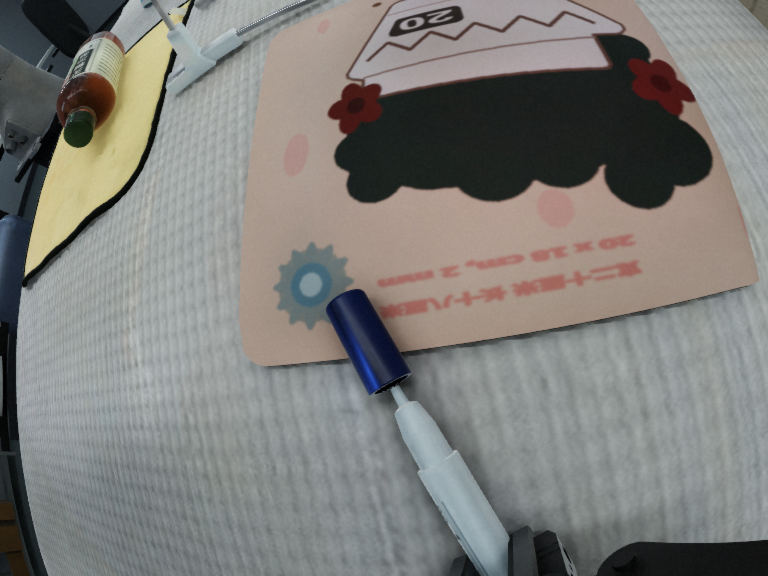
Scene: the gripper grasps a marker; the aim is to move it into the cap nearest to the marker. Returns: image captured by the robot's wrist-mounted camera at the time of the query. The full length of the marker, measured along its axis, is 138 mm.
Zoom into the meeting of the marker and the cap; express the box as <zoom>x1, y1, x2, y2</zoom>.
<zoom>340, 350, 450, 460</zoom>
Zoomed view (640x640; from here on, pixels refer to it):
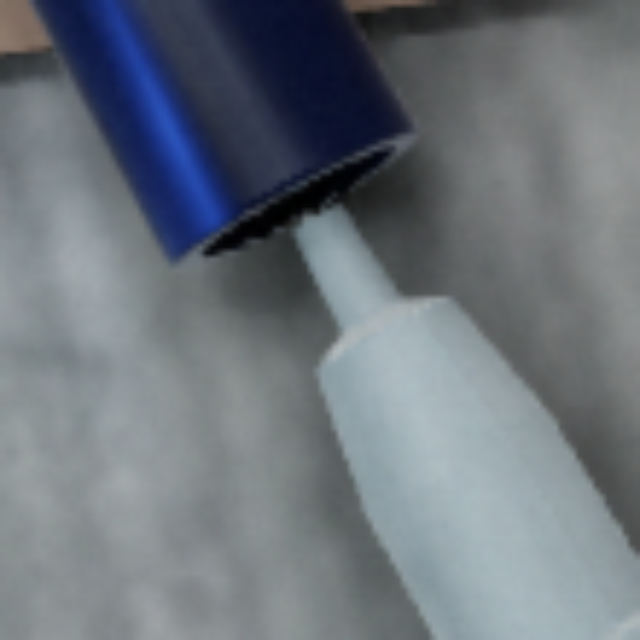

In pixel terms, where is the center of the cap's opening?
(297, 203)

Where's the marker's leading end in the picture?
(316, 218)

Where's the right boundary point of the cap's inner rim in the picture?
(395, 148)

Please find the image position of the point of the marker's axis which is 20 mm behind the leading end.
(504, 545)

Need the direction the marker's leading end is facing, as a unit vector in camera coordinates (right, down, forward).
[-0.48, -0.80, 0.36]

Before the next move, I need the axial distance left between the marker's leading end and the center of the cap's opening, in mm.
1 mm

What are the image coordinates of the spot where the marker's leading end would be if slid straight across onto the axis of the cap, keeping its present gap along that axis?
(306, 218)

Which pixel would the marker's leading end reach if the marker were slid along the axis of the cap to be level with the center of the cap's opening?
(308, 203)

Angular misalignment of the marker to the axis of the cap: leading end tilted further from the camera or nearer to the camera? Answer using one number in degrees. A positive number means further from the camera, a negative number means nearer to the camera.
0

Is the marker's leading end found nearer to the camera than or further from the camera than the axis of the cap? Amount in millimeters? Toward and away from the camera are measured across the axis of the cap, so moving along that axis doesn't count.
Can't tell exactly from this view: probably between 1 mm further and 12 mm further. A closer look or another angle would help.

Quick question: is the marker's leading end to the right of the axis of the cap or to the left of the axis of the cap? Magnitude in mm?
0 mm

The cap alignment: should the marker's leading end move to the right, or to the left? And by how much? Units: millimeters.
0 mm

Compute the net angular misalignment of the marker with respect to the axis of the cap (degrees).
1°
